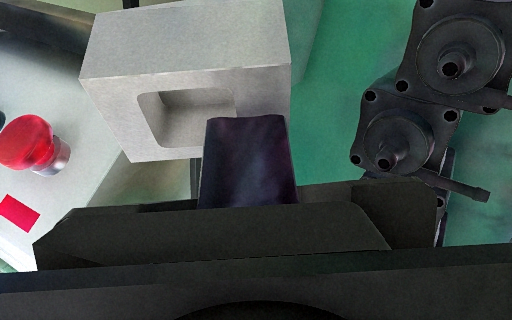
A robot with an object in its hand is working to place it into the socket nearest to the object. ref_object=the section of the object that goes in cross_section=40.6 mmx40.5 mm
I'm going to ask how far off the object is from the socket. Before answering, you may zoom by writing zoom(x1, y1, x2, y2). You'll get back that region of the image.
zoom(110, 10, 420, 320)
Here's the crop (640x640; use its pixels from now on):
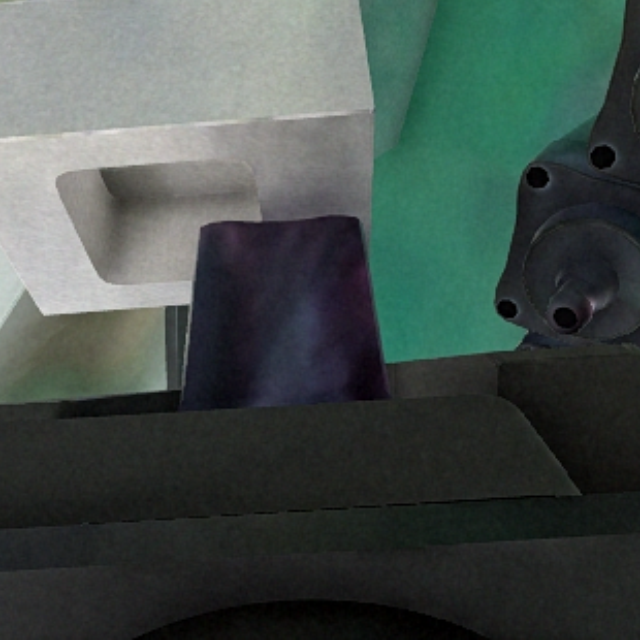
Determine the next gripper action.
Swing the object's rear end 2° nearer to the camera, pivoting on its leading end. Shift the object 27.2 mm to the left and 5.6 mm nearer to the camera. Then push it straight in.
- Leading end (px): (283, 263)
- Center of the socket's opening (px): (169, 228)
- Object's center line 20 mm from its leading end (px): (286, 336)
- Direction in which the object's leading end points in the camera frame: [-0.04, -0.86, 0.50]
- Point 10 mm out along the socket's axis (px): (168, 262)
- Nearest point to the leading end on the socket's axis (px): (168, 249)
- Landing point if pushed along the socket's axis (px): (282, 243)
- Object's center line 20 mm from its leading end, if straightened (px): (287, 334)
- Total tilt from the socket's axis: 3°
